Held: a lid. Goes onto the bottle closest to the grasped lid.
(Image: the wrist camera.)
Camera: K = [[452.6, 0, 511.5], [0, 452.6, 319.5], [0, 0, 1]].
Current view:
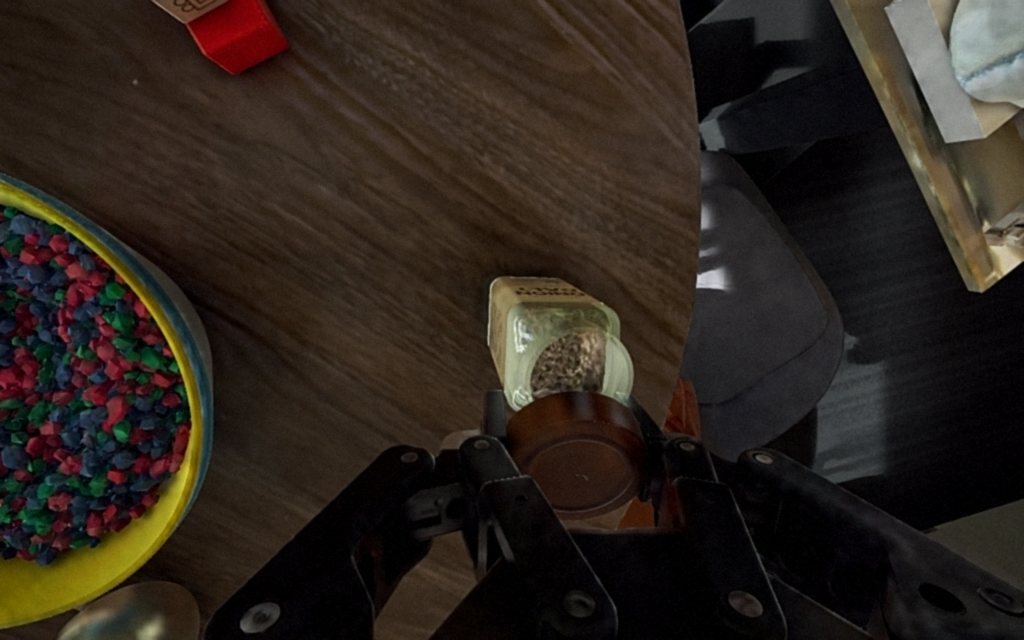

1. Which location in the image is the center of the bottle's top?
(579, 381)
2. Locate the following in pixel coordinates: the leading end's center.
(570, 444)
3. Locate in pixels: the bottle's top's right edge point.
(634, 378)
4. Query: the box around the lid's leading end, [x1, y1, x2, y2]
[500, 390, 640, 490]
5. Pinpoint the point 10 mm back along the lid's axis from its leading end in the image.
(575, 470)
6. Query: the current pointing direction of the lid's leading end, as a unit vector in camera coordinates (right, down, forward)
[-0.04, -0.53, 0.85]
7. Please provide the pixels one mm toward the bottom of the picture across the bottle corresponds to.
2.8
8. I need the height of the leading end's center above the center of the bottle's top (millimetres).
13.7 mm
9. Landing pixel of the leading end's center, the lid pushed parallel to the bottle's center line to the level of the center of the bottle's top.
(559, 425)
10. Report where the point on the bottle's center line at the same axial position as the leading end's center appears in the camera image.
(592, 397)
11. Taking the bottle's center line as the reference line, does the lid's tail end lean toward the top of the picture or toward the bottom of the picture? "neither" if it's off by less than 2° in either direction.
down
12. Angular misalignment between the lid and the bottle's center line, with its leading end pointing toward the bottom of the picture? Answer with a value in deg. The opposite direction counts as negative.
-18
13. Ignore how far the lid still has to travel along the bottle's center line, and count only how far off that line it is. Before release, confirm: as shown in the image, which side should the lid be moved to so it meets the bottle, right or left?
Right
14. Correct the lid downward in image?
No
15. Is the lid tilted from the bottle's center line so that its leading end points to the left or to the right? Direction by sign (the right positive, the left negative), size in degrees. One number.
6
